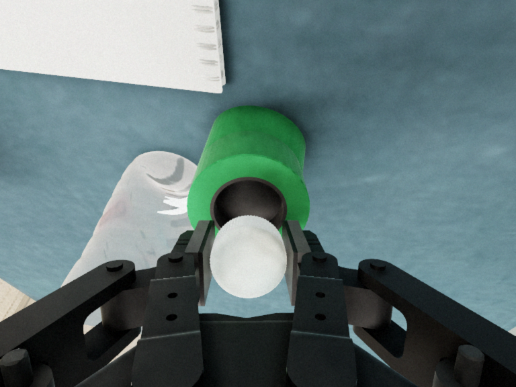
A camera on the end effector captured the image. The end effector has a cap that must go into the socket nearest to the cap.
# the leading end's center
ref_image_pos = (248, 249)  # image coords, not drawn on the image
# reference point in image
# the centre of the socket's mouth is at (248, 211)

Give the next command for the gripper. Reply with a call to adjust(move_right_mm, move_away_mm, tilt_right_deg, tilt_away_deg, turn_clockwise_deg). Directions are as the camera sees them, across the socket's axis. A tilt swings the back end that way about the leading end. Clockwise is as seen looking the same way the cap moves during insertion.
adjust(-0.4, -9.4, 0, 21, 0)
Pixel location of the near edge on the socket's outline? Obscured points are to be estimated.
(249, 180)
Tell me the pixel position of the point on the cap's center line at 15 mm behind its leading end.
(248, 260)
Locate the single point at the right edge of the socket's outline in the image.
(283, 211)
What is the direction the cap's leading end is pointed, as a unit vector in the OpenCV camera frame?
[-0.02, -0.15, 0.99]
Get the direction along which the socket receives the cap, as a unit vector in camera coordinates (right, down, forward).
[-0.01, -0.50, 0.87]
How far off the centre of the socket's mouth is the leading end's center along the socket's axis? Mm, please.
18.2 mm
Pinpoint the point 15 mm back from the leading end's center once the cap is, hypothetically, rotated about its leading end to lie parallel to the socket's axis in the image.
(248, 271)
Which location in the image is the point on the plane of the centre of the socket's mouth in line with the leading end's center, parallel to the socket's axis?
(249, 226)
